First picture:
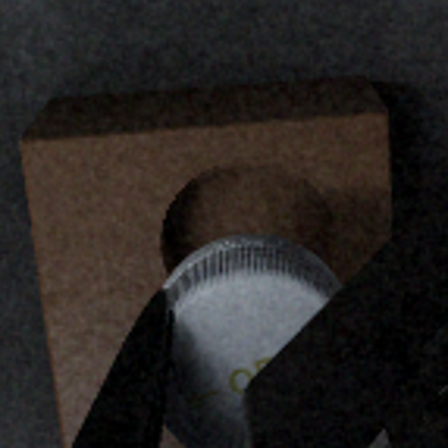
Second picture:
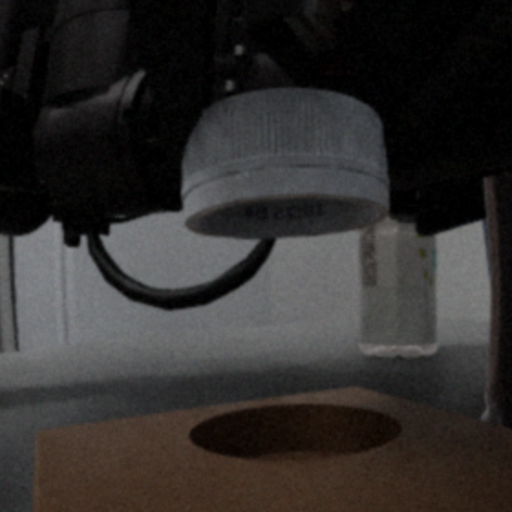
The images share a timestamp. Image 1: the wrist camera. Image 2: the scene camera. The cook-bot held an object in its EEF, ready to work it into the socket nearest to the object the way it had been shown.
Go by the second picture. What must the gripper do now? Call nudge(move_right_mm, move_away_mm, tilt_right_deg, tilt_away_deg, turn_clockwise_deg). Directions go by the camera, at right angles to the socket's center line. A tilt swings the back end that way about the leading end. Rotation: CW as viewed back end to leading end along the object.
nudge(0.2, 0.3, 1, -4, 0)
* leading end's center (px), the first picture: (251, 326)
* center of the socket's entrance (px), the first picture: (249, 243)
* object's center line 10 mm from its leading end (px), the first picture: (253, 356)
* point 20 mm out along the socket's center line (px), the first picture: (251, 292)
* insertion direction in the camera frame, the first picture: [-0.07, -0.25, 0.97]
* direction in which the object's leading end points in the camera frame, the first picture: [-0.08, -0.18, 0.98]
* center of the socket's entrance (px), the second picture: (295, 426)
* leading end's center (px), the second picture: (287, 220)
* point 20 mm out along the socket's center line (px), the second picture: (290, 295)
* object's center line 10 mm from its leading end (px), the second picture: (283, 157)
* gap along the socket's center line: 31.1 mm
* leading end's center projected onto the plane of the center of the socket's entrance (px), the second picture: (294, 427)
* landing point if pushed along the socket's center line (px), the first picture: (247, 244)
